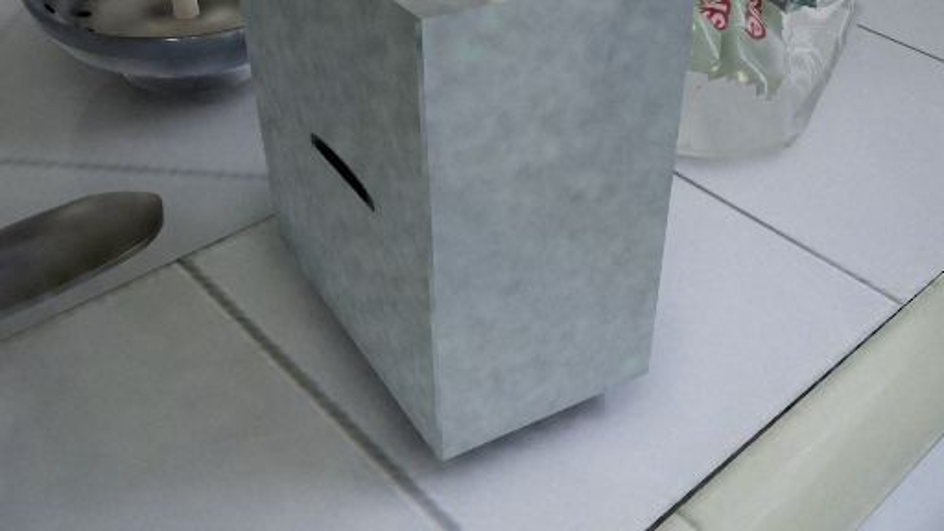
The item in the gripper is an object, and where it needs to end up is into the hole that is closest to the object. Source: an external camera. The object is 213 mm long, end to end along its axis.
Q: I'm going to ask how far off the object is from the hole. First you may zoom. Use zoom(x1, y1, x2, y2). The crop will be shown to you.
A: zoom(0, 0, 520, 520)
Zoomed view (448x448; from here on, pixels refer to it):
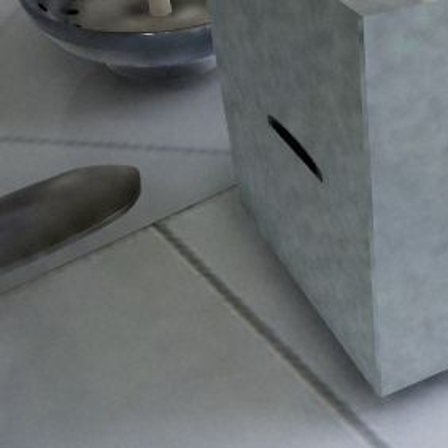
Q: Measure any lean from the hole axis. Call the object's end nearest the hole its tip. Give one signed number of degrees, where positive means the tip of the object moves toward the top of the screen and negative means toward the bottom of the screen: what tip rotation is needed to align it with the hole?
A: -9
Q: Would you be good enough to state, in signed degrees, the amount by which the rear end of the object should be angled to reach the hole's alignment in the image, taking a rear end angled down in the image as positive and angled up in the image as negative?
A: -9°
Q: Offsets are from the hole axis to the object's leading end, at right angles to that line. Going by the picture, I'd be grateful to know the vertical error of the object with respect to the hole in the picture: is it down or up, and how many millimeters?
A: Up, 2.7 mm
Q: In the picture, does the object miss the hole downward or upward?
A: It misses upward in the picture.
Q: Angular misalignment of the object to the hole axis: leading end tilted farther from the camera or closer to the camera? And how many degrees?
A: farther, 12 deg
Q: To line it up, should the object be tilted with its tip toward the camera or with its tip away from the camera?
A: Tilt it 12° with its tip toward the camera.
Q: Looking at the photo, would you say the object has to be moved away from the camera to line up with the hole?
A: No
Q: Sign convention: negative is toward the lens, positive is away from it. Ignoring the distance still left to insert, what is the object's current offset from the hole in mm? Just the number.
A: 3.9
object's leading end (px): (136, 171)
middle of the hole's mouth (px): (293, 143)
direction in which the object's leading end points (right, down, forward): [0.72, -0.44, 0.54]
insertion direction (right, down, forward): [0.87, -0.30, 0.39]
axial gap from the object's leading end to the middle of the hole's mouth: 28.5 mm
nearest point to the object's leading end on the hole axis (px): (143, 184)
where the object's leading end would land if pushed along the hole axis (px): (283, 131)
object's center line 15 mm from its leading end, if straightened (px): (50, 194)
